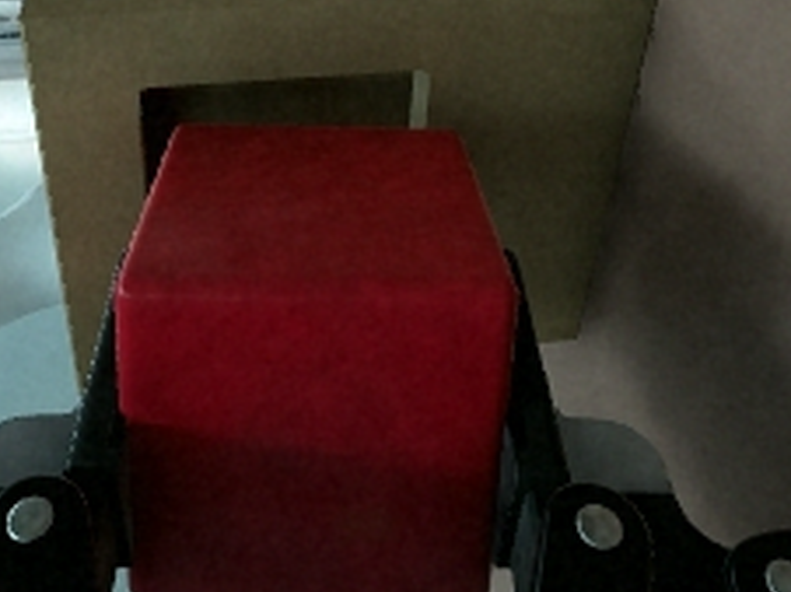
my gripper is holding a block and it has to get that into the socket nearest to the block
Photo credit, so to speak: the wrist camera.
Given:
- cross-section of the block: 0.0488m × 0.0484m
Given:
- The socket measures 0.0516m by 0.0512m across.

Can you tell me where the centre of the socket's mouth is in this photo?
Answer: (285, 194)
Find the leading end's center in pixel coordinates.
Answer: (314, 250)
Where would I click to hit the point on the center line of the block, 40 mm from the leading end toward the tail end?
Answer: (313, 406)
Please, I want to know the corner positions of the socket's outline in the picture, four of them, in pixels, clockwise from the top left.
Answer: (135, 88), (430, 69), (409, 281), (155, 307)
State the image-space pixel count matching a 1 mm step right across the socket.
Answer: 5.4
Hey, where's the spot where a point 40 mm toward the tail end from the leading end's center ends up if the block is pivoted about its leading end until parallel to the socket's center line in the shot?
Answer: (356, 454)
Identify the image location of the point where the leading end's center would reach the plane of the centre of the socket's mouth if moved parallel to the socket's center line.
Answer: (304, 201)
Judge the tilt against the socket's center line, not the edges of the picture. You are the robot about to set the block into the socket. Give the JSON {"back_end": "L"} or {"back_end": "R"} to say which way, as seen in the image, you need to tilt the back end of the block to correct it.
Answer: {"back_end": "R"}
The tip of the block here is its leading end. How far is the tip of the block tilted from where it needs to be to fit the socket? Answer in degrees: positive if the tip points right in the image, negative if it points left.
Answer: +6°
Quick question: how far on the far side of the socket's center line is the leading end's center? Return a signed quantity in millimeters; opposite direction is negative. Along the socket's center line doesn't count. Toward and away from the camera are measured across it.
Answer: 2.7
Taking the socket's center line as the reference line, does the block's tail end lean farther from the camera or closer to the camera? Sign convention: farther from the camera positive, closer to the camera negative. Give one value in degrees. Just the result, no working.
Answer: -15
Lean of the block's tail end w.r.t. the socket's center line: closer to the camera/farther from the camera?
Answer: closer
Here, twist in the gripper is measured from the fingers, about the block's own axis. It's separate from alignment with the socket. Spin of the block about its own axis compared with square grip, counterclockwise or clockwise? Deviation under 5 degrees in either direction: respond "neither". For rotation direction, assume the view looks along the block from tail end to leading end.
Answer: neither
